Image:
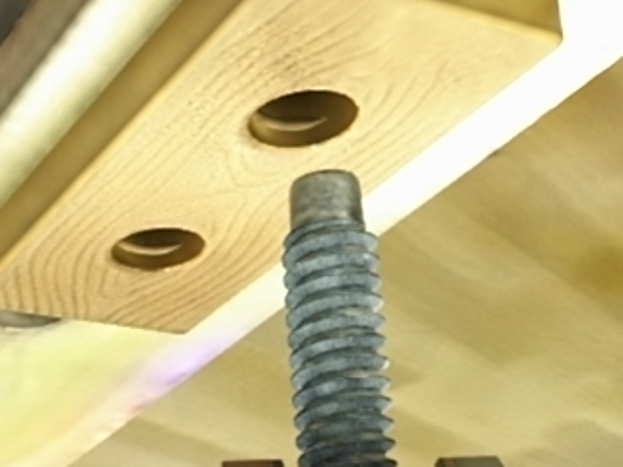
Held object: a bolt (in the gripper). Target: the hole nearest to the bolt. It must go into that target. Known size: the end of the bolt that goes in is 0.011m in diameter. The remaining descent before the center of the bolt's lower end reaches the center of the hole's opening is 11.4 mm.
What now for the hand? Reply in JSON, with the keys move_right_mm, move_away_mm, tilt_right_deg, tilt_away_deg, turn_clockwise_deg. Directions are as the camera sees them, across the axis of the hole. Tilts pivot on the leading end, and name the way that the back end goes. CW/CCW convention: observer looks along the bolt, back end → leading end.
{"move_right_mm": -1.6, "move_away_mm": 5.5, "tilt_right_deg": 2, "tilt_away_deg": -4, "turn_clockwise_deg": 0}
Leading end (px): [323, 181]
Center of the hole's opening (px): [302, 121]
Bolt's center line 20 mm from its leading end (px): [337, 344]
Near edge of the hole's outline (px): [299, 91]
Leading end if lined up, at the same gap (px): [312, 205]
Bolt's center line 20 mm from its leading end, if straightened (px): [342, 339]
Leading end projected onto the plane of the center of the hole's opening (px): [313, 95]
